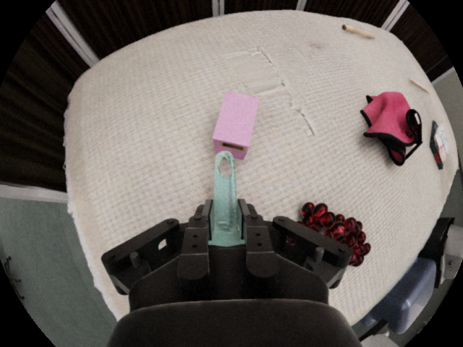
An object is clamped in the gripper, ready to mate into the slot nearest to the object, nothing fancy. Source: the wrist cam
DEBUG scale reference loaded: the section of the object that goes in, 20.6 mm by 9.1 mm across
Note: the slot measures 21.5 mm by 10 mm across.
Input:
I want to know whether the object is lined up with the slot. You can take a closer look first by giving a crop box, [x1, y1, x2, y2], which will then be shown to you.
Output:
[190, 90, 300, 200]
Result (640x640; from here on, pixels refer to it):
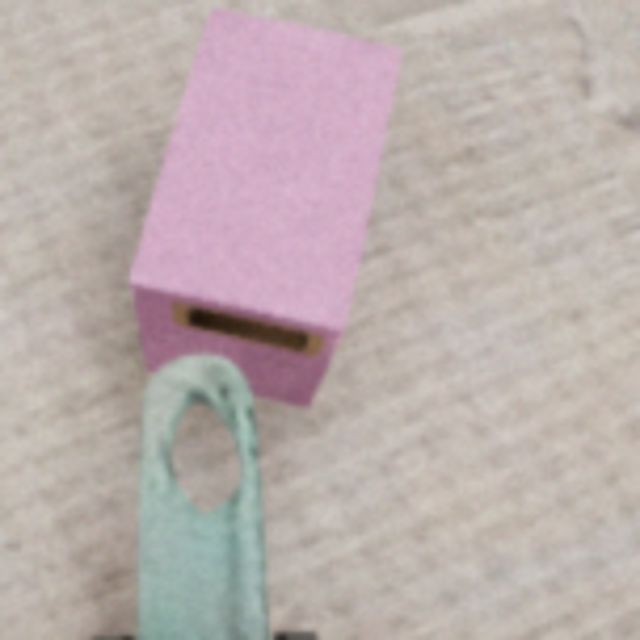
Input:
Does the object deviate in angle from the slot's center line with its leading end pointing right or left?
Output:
left
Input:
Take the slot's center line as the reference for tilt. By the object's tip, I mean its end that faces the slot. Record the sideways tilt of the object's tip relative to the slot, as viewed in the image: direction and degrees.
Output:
Left, 15°
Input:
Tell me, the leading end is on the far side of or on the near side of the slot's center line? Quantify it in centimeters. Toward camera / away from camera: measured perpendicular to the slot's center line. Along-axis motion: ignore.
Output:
Can't tell exactly from this view: somewhere between 0.50 cm to the near side and 0.50 cm to the far side. I'd look again from closer, or from another side.
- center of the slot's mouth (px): (246, 329)
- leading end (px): (198, 359)
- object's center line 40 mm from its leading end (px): (204, 594)
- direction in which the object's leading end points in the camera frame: [-0.03, -0.99, 0.15]
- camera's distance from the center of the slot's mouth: 17.4 cm
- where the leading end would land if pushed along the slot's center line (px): (209, 314)
